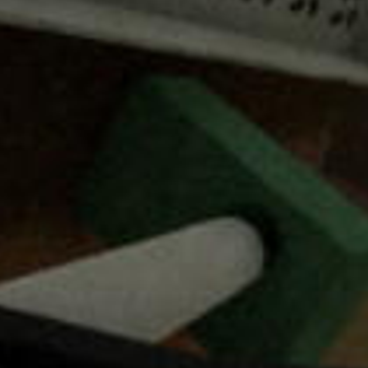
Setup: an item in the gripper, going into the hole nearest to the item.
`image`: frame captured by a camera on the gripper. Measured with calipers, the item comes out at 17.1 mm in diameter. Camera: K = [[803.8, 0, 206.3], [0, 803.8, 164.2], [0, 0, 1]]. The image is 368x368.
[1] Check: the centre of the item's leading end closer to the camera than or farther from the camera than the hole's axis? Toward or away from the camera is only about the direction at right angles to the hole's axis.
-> Farther
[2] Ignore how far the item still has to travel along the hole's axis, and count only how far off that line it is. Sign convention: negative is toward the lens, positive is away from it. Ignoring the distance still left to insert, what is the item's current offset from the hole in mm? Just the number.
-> 2.4
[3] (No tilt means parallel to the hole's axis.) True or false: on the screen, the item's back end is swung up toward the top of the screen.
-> False
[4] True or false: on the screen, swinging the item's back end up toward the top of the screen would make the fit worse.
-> False
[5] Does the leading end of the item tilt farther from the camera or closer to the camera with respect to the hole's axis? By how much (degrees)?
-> Farther, 16.8°
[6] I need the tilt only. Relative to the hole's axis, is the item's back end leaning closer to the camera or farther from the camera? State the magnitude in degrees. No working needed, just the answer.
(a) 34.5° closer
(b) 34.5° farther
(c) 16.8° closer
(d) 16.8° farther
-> c
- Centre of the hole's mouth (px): [247, 239]
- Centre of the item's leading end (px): [229, 253]
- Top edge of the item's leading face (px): [221, 217]
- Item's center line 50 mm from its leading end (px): [146, 290]
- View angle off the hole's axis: 33.6°
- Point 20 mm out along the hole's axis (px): [197, 247]
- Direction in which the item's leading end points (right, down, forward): [0.32, -0.03, 0.95]
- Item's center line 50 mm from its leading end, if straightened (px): [77, 281]
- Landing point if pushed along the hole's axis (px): [241, 251]
